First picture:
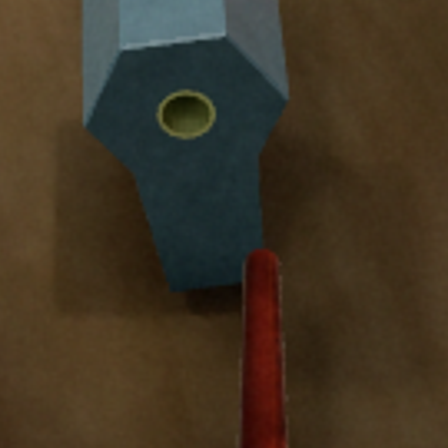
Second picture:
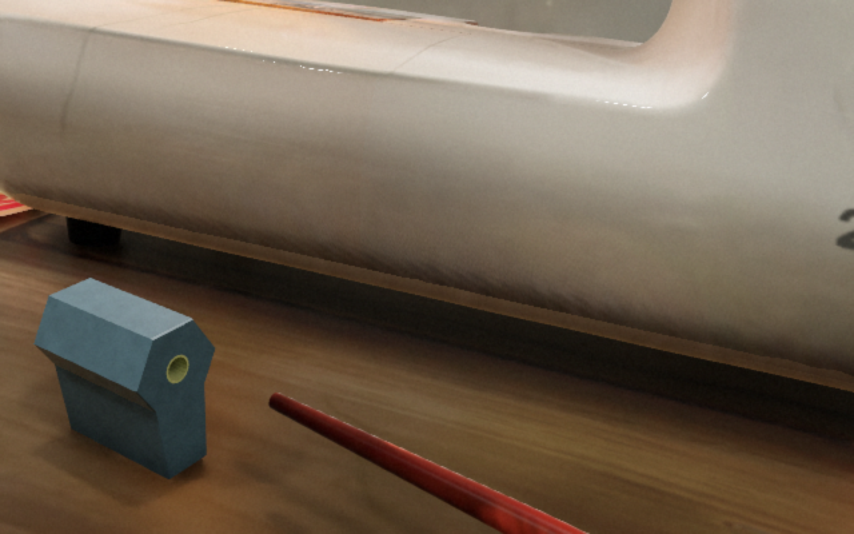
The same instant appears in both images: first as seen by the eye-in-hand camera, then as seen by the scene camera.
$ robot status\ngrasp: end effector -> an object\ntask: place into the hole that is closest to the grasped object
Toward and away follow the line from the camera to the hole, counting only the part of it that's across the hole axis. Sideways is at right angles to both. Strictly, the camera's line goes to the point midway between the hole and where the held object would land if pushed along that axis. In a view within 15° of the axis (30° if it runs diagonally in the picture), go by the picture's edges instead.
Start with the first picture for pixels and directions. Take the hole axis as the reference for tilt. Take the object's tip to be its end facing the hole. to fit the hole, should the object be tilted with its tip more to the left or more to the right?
left

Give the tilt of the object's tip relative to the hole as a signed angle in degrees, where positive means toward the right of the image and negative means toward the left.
+4°

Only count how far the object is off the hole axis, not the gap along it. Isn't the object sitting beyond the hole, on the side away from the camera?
Yes

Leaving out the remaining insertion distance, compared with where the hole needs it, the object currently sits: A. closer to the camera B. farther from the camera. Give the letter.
B
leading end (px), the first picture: [261, 256]
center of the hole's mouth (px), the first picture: [186, 114]
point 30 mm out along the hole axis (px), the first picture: [199, 311]
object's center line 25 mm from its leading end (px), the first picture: [260, 443]
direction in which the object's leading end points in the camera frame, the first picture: [-0.01, -0.70, 0.71]
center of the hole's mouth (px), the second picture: [177, 369]
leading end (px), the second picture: [271, 399]
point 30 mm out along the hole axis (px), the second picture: [286, 416]
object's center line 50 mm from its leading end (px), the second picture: [470, 499]
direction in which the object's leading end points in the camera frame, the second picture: [-0.78, -0.28, 0.56]
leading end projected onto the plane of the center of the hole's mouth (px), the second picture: [201, 368]
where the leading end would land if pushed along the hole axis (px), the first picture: [249, 128]

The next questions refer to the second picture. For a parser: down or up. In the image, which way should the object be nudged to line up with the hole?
down

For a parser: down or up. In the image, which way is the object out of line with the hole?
up

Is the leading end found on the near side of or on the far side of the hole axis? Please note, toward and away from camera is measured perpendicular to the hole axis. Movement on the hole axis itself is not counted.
far side

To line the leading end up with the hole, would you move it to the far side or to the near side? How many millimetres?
near side, 6.6 mm

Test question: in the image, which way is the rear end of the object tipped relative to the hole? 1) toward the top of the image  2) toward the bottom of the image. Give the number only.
2

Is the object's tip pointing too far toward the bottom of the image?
No
